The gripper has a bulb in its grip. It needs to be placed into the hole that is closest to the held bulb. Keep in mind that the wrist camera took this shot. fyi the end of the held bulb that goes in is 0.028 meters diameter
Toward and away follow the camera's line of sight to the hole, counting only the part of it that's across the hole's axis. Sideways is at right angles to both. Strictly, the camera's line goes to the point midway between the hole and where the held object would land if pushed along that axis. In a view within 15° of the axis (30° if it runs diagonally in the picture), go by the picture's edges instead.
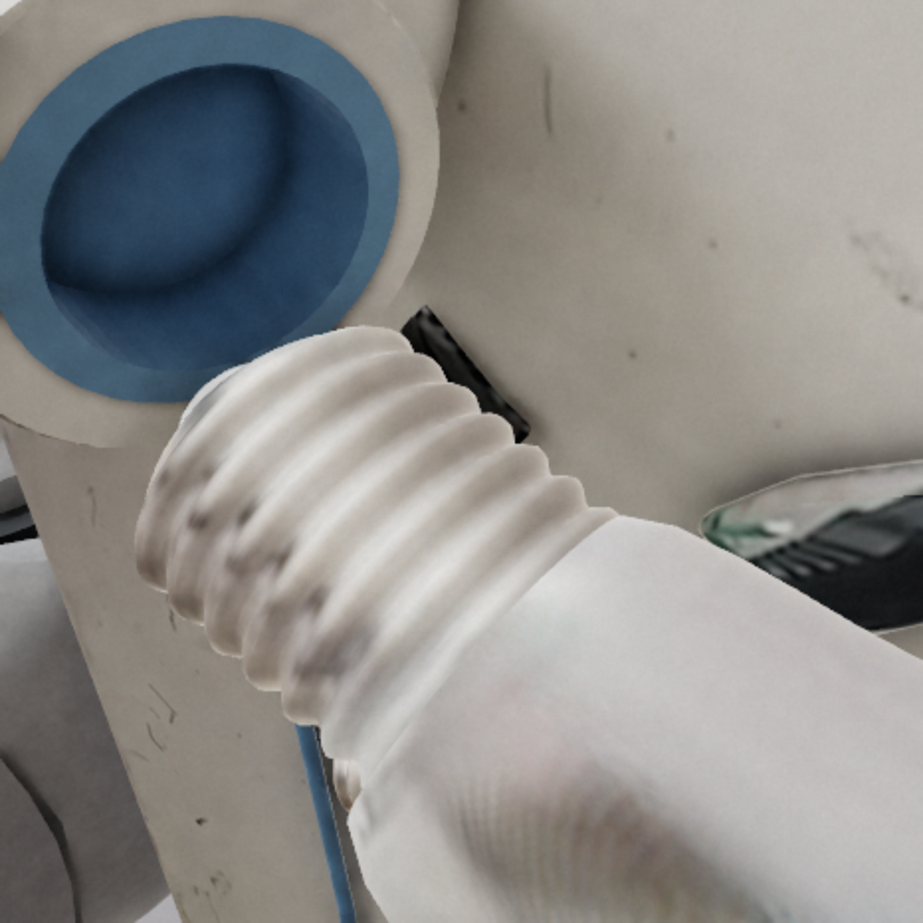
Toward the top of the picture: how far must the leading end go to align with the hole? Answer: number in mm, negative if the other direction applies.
+10.3
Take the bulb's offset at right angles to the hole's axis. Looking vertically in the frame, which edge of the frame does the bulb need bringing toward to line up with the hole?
The top edge
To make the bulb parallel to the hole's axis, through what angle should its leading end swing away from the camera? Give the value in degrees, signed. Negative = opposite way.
+13
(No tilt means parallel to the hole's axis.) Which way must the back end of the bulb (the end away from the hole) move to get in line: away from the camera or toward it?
Toward it
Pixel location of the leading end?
[220, 400]
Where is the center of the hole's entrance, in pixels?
[225, 231]
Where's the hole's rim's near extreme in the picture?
[113, 105]
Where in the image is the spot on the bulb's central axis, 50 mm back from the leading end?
[692, 825]
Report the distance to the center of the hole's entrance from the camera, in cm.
9.2 cm
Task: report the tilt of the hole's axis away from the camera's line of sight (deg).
42°
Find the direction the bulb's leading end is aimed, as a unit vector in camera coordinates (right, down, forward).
[-0.76, -0.63, 0.16]
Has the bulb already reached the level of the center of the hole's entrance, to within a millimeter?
No
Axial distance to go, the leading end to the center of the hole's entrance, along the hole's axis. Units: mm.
12.7 mm
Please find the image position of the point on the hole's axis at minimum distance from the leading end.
[309, 307]
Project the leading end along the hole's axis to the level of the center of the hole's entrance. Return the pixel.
[140, 317]
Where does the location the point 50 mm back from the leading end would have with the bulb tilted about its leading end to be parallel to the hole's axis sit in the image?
[667, 863]
